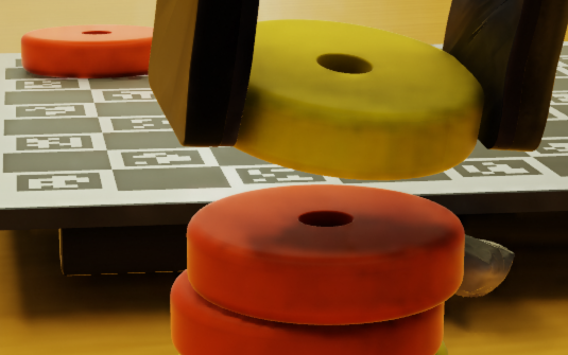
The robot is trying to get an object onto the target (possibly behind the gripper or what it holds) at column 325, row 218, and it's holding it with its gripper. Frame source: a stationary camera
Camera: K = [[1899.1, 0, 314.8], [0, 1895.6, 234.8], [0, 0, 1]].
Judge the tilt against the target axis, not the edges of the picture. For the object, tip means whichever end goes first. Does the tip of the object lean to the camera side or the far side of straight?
It leans to the far side, by 7°.

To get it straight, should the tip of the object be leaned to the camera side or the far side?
Lean it 7° to the camera side.

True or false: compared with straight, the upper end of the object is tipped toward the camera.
True

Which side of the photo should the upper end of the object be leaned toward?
The left.

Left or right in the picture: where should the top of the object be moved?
Left

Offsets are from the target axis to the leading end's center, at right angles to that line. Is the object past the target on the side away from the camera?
No

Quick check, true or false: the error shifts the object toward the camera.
True

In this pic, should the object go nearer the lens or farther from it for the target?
Farther

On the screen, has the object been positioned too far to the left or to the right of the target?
It has been positioned too far to the right.
